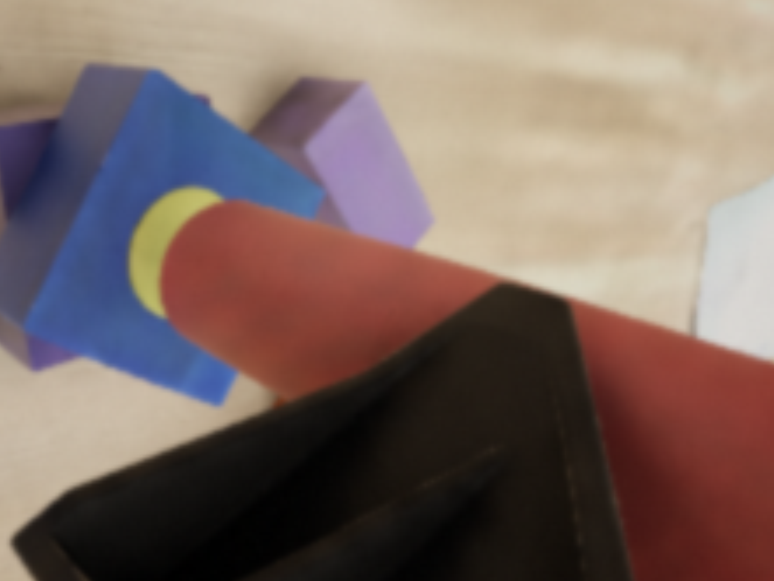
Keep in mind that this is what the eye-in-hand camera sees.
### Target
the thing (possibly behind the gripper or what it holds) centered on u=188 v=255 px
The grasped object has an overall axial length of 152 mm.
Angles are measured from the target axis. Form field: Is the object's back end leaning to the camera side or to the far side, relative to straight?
The back end leans 3° to the camera side.
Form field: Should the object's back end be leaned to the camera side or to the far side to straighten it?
The back end should be leaned 3° to the far side.
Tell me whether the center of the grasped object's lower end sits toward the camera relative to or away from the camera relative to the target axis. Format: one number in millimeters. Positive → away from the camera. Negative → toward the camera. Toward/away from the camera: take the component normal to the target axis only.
-10.8
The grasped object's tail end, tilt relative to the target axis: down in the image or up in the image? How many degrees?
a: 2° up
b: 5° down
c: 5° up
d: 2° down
d
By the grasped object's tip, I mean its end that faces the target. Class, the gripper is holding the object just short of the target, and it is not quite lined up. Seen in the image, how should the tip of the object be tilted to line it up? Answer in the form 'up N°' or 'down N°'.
down 2°
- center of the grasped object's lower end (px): (226, 274)
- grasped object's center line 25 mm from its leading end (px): (287, 302)
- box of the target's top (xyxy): [129, 187, 241, 319]
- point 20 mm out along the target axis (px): (229, 271)
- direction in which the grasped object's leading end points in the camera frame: [-0.52, -0.29, 0.80]
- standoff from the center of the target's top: 32.6 mm
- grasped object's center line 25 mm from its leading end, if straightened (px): (292, 301)
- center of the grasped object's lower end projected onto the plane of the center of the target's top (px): (158, 245)
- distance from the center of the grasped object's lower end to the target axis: 10.8 mm
